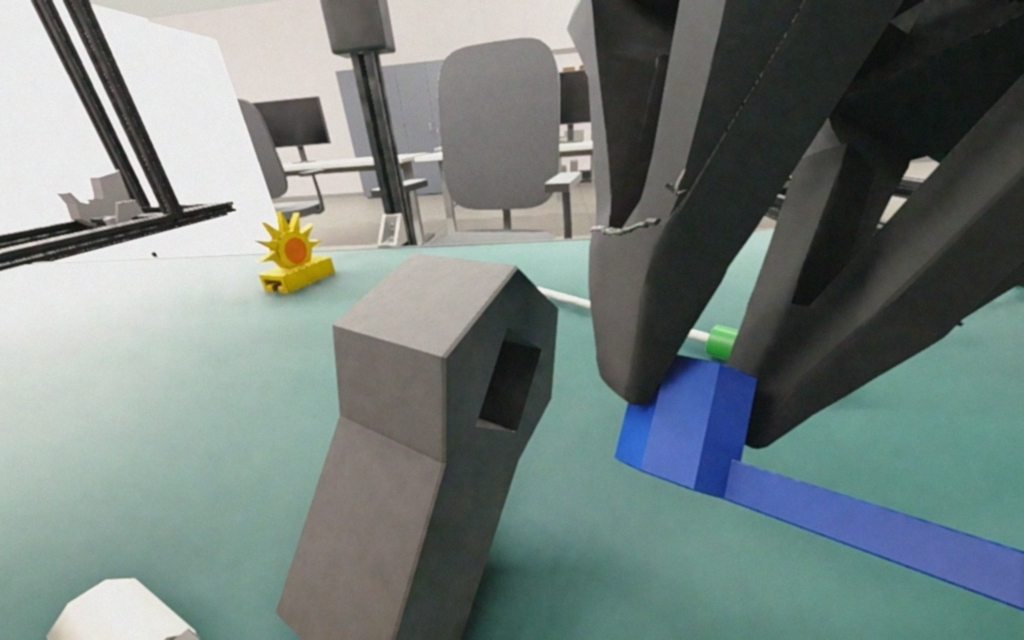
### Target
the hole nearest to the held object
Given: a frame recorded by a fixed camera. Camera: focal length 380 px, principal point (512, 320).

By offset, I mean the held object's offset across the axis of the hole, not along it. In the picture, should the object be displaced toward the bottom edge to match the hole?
Yes

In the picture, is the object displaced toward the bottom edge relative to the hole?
No

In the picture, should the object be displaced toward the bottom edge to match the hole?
Yes

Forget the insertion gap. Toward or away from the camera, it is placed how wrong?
Too far away from the camera

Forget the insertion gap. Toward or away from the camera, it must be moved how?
Toward the camera

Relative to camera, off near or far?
Far
